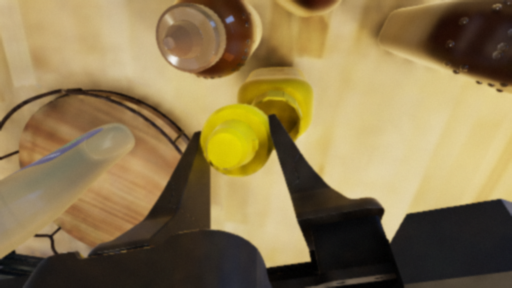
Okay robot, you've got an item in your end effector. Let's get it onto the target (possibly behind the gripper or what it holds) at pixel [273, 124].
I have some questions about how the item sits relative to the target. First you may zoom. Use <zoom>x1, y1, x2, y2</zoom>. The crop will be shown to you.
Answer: <zoom>130, 70, 320, 260</zoom>
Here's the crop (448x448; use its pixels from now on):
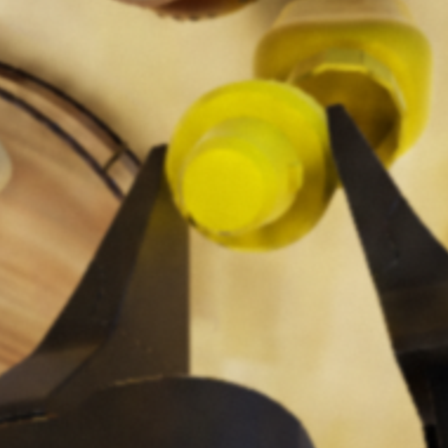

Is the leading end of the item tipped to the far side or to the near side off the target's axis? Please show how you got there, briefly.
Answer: Leading end at (262, 159)
30 mm back along its center line: (237, 178)
If it were straight, that would be at (243, 213)
The difference has a component of 31.1 px to the near side
At about 4.14 px/mm, that's 31.1 / 4.14 = 7.5 mm
Its back end leans asin(7.5 / 30) = 14° that way, so its leading end points to the far side
Final answer: Far side

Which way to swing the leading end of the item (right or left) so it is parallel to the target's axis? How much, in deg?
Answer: 5 deg left

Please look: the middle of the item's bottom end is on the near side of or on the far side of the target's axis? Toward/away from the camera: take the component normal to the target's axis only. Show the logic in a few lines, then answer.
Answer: Leading end at (262, 159), target at (339, 129)
Gap along the axis ≈ 6.7 mm
Pushed straight on, it lands at (265, 149)
Its miss has a component of 35.4 px to the far side
Scale that way ≈ 3.52 px/mm
Offset = 35.4 / 3.52 = 10.1 mm
Final answer: Far side
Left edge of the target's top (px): (273, 115)
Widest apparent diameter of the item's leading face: 160 px
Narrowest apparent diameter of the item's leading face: 155 px
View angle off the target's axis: 20 deg
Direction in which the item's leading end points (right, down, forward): [0.12, -0.16, 0.98]
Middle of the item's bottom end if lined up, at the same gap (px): (338, 138)
